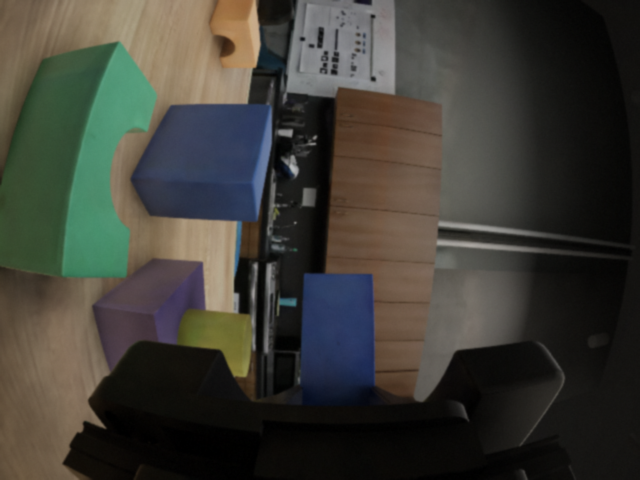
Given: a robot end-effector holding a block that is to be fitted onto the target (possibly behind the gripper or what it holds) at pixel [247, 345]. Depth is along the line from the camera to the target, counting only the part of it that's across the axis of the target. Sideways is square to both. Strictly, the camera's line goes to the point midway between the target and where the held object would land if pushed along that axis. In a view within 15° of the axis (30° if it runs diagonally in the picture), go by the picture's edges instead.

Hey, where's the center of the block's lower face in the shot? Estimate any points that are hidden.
x=307, y=349

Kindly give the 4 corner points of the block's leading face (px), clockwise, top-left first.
x=302, y=271, x=313, y=301, x=310, y=402, x=298, y=421

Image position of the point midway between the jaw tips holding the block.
x=334, y=390

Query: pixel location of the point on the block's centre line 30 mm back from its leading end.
x=356, y=349

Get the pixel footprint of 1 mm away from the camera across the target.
0.2

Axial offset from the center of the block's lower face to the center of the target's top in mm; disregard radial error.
35.8 mm

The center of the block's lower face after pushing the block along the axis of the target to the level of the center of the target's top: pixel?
x=248, y=345

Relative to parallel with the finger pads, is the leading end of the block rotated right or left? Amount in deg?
left, 90 degrees

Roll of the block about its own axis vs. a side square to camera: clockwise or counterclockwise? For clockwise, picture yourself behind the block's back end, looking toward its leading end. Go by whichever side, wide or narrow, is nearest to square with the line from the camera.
clockwise

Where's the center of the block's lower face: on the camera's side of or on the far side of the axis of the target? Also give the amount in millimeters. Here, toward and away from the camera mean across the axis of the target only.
Can't tell exactly from this view: probably between 11.0 mm to the camera's side and 7.0 mm to the far side. I'd look again from closer, or from another side.

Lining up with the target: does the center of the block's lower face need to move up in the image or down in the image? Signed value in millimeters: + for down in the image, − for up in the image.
0.1

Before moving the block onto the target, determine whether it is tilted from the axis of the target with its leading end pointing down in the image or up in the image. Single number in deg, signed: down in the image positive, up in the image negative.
1

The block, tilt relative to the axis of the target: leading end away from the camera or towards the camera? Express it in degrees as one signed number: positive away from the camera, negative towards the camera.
8

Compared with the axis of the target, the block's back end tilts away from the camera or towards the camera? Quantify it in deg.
towards, 8 degrees
